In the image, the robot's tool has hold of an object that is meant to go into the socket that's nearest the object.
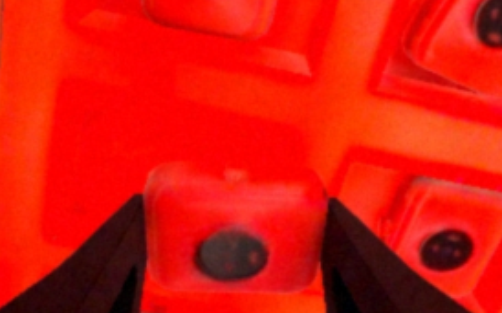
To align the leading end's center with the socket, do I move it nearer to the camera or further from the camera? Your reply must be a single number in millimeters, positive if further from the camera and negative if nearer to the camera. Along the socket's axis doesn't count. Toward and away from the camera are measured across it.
+11.3
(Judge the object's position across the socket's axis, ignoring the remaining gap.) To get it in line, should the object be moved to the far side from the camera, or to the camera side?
To the far side from the camera, 11.3 mm.
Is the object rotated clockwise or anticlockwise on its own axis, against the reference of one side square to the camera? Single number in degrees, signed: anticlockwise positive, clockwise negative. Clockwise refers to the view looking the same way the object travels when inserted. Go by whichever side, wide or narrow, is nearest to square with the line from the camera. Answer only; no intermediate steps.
-2
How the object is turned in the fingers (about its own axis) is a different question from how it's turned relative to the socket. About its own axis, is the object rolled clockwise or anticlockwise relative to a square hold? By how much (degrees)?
1 degree clockwise
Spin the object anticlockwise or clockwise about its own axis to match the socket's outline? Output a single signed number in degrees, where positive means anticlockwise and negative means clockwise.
-11
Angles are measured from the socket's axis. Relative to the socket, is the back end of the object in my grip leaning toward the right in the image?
Yes
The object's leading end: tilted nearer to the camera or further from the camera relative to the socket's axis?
Nearer
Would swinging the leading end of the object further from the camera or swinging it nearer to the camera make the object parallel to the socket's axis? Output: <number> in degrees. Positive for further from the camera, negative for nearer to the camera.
+4
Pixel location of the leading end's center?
(234, 217)
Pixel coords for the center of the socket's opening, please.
(167, 196)
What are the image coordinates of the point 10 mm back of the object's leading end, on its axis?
(234, 250)
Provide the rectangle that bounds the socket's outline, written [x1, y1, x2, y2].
[52, 100, 293, 279]
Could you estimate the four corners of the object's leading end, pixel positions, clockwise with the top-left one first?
(145, 156), (328, 162), (312, 269), (152, 265)
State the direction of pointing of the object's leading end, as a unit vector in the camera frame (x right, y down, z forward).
[0.00, -0.42, 0.91]
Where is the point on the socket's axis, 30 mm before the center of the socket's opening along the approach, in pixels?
(144, 281)
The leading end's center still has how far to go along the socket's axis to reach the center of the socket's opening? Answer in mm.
18.2 mm
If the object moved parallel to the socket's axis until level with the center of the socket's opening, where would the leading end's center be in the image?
(236, 172)
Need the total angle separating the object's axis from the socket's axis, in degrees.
5
